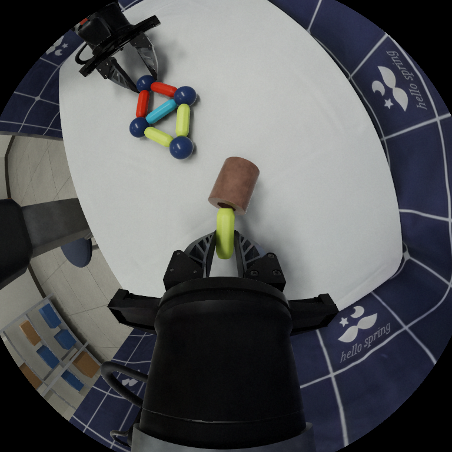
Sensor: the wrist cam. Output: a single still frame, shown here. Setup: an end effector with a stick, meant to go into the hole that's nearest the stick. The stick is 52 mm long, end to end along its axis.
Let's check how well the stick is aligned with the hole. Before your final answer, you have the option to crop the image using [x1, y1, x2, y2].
[180, 190, 290, 300]
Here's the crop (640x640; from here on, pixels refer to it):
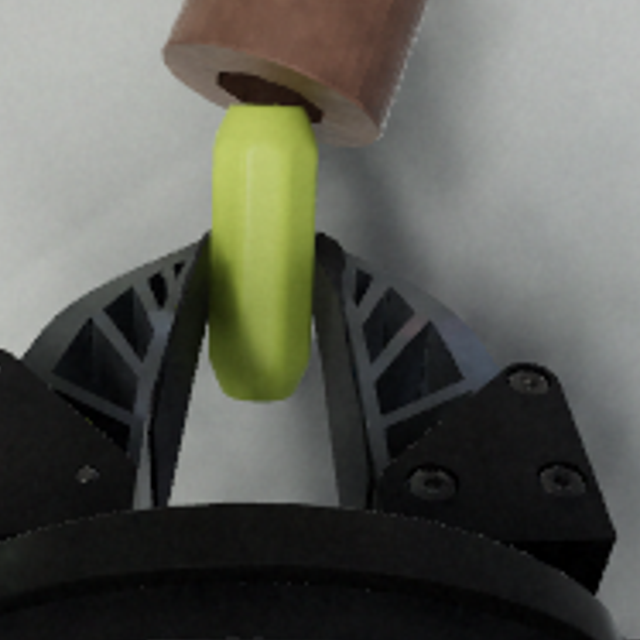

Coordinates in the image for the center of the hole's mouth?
(269, 98)

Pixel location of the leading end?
(267, 105)

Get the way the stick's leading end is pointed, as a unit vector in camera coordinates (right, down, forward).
[0.03, -0.99, -0.11]

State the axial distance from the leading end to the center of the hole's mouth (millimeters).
2.7

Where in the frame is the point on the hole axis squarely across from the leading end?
(264, 111)

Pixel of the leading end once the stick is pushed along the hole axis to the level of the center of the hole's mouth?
(272, 91)

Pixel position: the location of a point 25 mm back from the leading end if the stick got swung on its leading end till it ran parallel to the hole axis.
(215, 237)

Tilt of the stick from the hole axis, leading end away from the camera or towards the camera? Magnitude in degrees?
16° towards

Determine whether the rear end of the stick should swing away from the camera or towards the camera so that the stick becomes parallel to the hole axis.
Towards

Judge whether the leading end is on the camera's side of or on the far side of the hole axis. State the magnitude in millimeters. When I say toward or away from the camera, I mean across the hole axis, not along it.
Hard to tell from this view: probably between 12.0 mm to the camera's side and 2.0 mm to the camera's side. I'd look again from closer, or from another side.

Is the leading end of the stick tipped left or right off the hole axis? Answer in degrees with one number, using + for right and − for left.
-20

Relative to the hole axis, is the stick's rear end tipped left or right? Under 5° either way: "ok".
Right
